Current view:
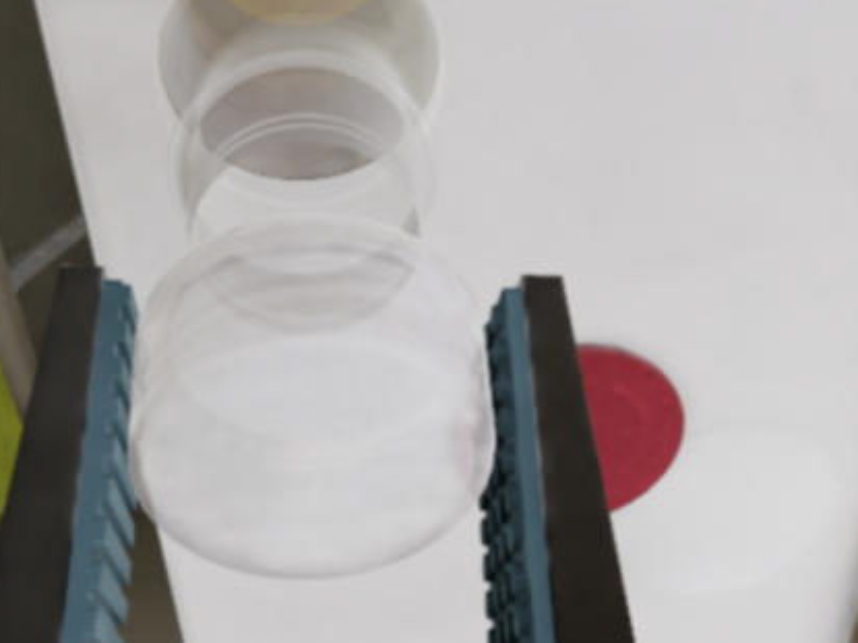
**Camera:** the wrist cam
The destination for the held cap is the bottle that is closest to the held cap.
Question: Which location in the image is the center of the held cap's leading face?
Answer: [311, 344]
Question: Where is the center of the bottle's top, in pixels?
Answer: [306, 231]
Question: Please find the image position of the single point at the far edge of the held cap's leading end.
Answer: [312, 460]
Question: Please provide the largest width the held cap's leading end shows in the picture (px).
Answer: 346 px
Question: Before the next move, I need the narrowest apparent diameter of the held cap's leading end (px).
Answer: 255 px
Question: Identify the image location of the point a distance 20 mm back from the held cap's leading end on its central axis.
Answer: [314, 471]
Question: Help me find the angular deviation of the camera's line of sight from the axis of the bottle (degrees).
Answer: 32°
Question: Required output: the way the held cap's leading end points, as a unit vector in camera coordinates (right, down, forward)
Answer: [-0.09, -0.58, 0.81]
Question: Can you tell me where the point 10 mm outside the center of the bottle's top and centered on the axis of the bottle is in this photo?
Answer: [306, 271]
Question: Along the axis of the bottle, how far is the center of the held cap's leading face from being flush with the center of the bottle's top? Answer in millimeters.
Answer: 25 mm
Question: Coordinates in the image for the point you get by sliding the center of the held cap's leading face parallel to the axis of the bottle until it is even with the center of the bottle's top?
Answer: [308, 235]
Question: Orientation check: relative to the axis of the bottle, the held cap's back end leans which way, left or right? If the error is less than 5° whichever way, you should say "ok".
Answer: ok
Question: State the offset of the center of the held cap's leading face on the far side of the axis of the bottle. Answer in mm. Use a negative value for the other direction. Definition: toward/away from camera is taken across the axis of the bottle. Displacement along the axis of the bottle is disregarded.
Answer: +1
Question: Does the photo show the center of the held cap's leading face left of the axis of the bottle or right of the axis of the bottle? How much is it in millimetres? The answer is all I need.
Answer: 0 mm
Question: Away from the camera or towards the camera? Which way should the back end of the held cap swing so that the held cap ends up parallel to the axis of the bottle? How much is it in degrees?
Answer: towards, 5°
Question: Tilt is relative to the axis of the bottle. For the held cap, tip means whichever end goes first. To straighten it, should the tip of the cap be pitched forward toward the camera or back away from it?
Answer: The tip should be pitched back away from the camera.
